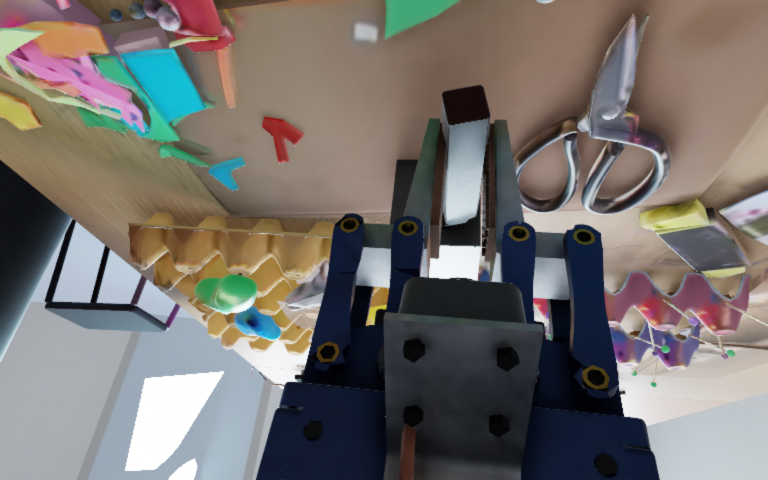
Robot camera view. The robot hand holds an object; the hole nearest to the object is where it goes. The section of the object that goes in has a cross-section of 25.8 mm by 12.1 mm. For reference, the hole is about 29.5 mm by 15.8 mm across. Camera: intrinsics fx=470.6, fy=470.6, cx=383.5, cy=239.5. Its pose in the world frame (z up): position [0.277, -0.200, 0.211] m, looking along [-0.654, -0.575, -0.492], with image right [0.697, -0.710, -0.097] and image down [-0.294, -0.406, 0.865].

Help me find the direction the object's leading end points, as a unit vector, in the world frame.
[-0.61, -0.74, -0.29]

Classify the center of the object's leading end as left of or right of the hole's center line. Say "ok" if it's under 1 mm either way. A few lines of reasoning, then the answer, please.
Leading end at (452, 216), hole at (427, 217)
Gap along the axis ≈ 3.0 mm
Pushed straight in, it lands at (452, 218)
Its miss has a component of 25.3 px right
Scale that way ≈ 1.65 px/mm
Offset = 25.3 / 1.65 = 15.3 mm
Final answer: right

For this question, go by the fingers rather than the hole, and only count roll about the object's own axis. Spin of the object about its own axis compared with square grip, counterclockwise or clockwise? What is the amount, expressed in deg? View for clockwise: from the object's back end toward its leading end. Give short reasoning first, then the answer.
Across its leading end, its midline runs from (440, 218) to (465, 213)
Square in the fingers, that would run from (440, 215) to (465, 216)
So it's rolled about 15° counterclockwise
Final answer: 15° counterclockwise

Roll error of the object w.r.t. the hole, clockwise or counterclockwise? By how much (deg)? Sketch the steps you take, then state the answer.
Across its leading end, its midline runs from (440, 218) to (465, 213)
Matched to the hole, that would run from (440, 215) to (465, 216)
So it's rolled about 13° counterclockwise
Final answer: 13° counterclockwise

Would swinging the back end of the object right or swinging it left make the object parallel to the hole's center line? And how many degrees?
0°

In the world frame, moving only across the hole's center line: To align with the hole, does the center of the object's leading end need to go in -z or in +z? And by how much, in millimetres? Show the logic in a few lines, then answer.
Move right ≈ -15.3 mm, along [0.78, -0.62, -0.08]
Move away from the camera ≈ 1.5 mm, along [-0.06, 0.05, -1.00]
z: -15.3 × -0.08 + 1.5 × -1.0 = -0.3 mm
Final answer: 0.3 mm -z

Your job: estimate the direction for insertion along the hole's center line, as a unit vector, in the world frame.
[-0.62, -0.79, 0.00]

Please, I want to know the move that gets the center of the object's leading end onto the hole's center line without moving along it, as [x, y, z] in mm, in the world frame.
[-12.1, 9.5, -0.4]

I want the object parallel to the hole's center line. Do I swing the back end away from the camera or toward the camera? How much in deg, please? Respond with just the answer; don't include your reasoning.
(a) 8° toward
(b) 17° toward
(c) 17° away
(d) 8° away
c

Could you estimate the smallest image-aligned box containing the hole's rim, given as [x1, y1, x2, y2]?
[402, 206, 452, 229]

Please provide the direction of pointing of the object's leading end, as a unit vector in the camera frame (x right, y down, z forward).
[0.13, 0.23, 0.96]

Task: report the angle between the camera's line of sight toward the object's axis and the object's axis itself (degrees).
16

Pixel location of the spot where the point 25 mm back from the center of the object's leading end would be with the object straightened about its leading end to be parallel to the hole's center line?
(452, 191)
